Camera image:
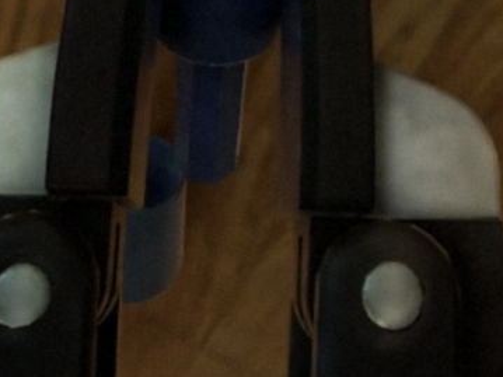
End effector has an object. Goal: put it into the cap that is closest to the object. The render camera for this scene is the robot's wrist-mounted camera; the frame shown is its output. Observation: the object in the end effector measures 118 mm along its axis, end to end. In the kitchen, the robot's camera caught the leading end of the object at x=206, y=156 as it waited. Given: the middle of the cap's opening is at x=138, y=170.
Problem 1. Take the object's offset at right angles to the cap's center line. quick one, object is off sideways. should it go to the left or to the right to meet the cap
to the left

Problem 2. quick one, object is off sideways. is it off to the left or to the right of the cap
to the right
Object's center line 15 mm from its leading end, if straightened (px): x=220, y=83
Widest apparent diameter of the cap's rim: 86 px
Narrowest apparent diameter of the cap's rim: 71 px
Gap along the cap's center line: 17.3 mm
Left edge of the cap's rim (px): x=96, y=164
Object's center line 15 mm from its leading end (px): x=211, y=82

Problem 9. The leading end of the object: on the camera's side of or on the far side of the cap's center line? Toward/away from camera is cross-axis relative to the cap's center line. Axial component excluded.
Camera's side

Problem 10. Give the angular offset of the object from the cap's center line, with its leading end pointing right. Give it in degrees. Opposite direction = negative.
5

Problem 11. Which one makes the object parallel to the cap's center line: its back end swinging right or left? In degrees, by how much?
5 degrees right
